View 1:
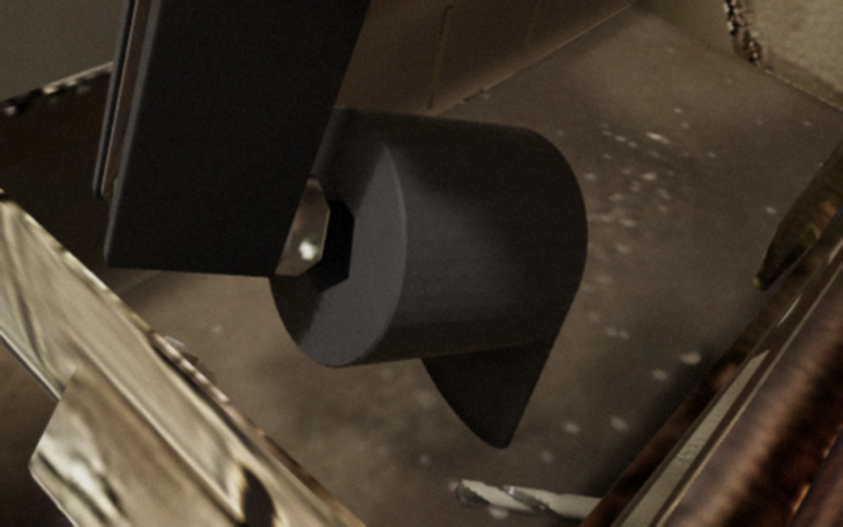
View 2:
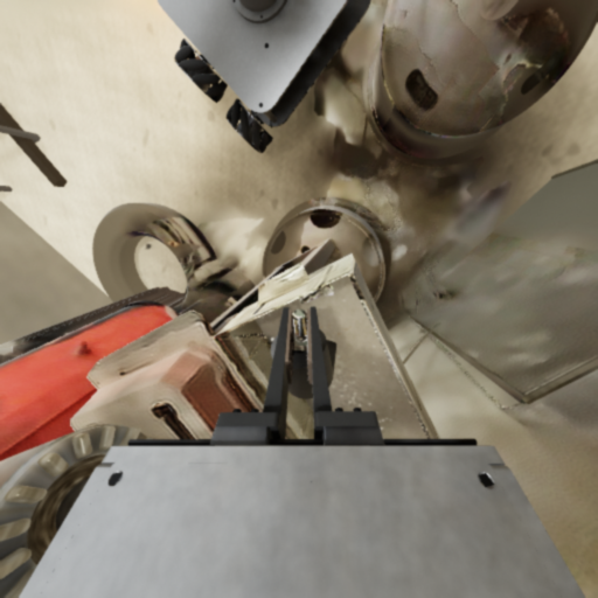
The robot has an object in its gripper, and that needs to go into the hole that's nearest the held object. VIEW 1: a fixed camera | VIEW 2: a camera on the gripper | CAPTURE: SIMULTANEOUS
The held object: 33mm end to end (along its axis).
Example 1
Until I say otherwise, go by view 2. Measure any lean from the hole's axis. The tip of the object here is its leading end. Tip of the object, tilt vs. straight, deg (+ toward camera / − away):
-4°

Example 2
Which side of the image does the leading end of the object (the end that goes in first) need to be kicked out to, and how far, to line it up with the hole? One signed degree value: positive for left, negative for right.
-9°

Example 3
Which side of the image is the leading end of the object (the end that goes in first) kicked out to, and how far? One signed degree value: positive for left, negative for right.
9°

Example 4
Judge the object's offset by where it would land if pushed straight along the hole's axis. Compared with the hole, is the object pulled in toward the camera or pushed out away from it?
Pulled in

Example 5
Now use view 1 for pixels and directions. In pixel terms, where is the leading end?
(310, 226)

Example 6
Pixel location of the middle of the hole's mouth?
(324, 237)

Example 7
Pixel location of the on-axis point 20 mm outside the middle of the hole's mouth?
(218, 237)

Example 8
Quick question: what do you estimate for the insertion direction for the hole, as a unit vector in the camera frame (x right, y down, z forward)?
[0.78, -0.02, 0.62]

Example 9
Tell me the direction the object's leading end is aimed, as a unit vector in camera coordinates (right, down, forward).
[0.85, 0.09, 0.52]

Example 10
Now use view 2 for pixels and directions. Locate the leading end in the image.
(301, 342)

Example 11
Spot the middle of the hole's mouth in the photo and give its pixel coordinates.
(298, 344)

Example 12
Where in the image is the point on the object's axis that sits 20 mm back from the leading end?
(300, 325)

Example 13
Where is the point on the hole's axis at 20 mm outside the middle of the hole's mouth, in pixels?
(292, 327)

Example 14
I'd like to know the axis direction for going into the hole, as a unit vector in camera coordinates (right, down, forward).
[0.21, 0.77, 0.61]

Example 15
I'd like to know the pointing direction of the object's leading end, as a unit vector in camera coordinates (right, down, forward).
[0.05, 0.77, 0.64]

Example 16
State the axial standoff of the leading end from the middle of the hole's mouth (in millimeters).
1

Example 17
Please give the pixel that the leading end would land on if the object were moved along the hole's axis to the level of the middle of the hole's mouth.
(301, 343)

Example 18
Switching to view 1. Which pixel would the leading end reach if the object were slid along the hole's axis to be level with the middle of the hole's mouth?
(316, 226)
